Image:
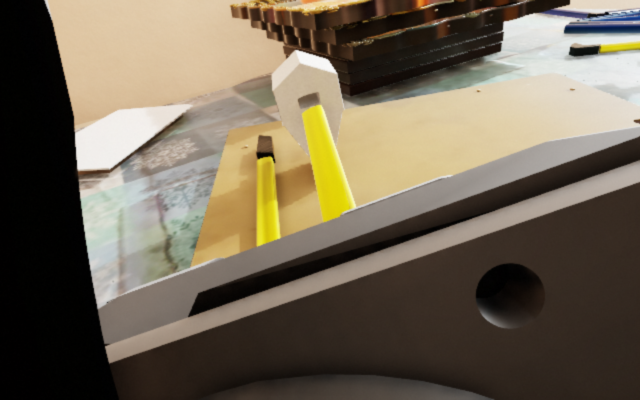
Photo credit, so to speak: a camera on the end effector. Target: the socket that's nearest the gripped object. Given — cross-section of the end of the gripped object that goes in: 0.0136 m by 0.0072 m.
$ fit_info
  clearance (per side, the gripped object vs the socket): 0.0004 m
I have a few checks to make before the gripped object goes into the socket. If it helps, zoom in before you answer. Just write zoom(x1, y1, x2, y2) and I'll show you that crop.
zoom(250, 60, 350, 160)
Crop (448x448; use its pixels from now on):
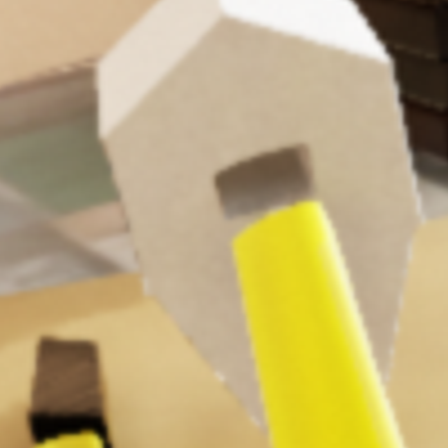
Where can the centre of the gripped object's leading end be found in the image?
(281, 235)
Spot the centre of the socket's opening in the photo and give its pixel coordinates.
(265, 181)
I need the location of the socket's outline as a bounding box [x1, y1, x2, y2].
[215, 144, 316, 219]
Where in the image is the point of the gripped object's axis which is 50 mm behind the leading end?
(330, 429)
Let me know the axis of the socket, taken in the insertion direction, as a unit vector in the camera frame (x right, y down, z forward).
[-0.11, -0.50, 0.86]
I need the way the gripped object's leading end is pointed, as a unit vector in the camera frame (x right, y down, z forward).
[-0.12, -0.60, 0.79]
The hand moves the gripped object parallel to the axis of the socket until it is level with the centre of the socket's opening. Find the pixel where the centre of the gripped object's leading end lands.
(266, 187)
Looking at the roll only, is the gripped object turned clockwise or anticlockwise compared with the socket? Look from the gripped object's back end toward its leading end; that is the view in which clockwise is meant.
Anticlockwise
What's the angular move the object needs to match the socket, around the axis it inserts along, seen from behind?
13 degrees clockwise
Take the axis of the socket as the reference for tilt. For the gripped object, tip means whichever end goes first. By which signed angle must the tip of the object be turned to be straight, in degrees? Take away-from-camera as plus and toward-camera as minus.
+7°
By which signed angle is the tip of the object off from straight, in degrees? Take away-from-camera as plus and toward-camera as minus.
-7°
